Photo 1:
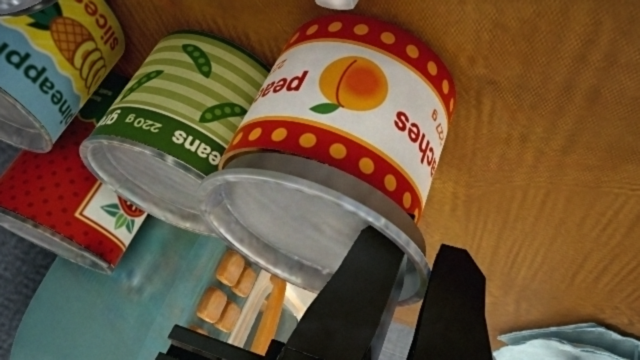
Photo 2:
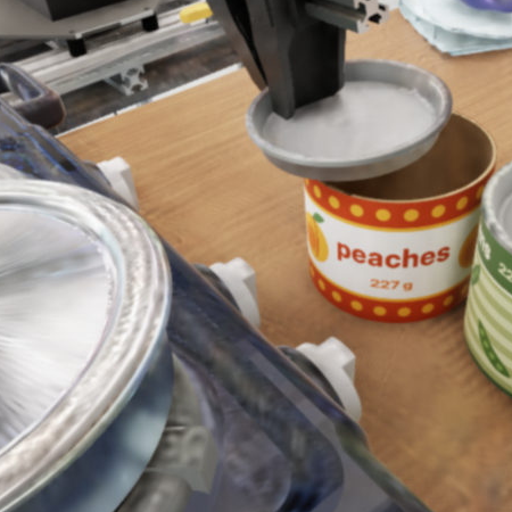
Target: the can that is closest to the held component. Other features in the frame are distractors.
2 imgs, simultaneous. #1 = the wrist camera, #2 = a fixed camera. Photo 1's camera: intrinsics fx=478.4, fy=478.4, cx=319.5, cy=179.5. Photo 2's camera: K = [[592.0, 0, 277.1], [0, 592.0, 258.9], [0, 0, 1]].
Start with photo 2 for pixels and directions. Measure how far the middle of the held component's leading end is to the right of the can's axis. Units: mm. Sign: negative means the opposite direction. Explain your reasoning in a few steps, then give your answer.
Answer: Leading end at (348, 129), can at (397, 147)
Gap along the axis ≈ 9.2 mm
Pushed straight in, it lands at (348, 152)
Its miss has a component of 48.7 px to the left
Scale that way ≈ 2.94 px/mm
Offset = 48.7 / 2.94 = 16.6 mm
=> -16.6
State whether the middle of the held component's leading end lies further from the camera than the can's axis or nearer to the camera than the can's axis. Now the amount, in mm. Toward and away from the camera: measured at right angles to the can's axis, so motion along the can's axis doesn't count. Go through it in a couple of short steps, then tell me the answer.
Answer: Photo 2: leading end at (348, 129), can at (397, 147)
Photo 1: leading end at (319, 222), can at (312, 210)
Let g be the gap along the axis, d the offset away from photo 2's camera, and s the offset to the right in photo 2
s ≈ -16.5 mm
In photo 2 it looks 6.0 mm out along the axis: 0.86 g + 0.51 d + 0.02 s = 6.0
In photo 1 it looks 3.3 mm across the axis (right is positive): 0.93 d - 0.36 s = 3.3
Solving: g = 9.0 mm, d = -2.8 mm
=> Nearer, 2.8 mm
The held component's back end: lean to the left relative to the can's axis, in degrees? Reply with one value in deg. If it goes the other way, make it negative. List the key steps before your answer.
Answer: Leading end at (348, 129)
10 mm back along its center line: (346, 101)
If it were straight, that would be at (347, 101)
The difference has a component of 1.7 px to the left
At about 3.11 px/mm, that's 1.7 / 3.11 = 0.5 mm
Its back end leans asin(0.5 / 10) = 3° that way, so its leading end points to the right
=> 3
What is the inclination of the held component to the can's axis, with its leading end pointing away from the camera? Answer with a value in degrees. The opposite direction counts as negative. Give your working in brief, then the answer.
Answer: Leading end at (348, 129)
10 mm back along its center line: (346, 101)
If it were straight, that would be at (347, 101)
The difference has a component of 0.4 px nearer to the camera
At about 1.43 px/mm, that's 0.4 / 1.43 = 0.3 mm
Its back end leans asin(0.3 / 10) = 2° that way, so its leading end points further from the camera
=> 2
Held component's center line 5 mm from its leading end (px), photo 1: (313, 237)
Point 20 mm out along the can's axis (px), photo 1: (287, 266)
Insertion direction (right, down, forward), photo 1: [0.37, -0.82, 0.44]
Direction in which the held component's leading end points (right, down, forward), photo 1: [0.36, -0.79, 0.49]
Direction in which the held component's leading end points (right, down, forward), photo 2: [0.15, 0.73, 0.66]
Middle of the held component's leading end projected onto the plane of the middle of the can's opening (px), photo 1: (331, 194)
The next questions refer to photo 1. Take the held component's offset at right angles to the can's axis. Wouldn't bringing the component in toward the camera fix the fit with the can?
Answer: No
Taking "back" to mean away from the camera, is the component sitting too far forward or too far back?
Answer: too far forward
